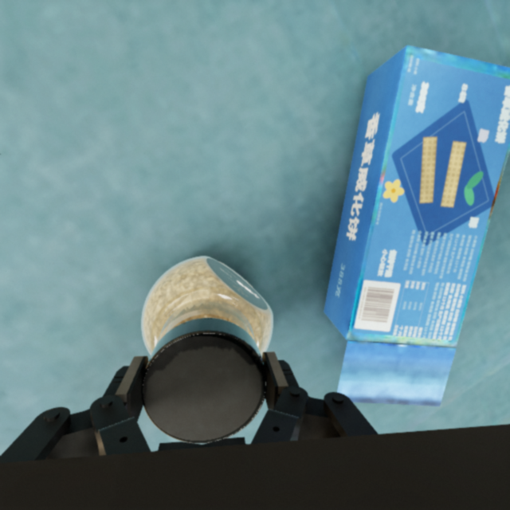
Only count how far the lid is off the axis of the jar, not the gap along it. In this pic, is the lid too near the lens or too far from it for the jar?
Too far
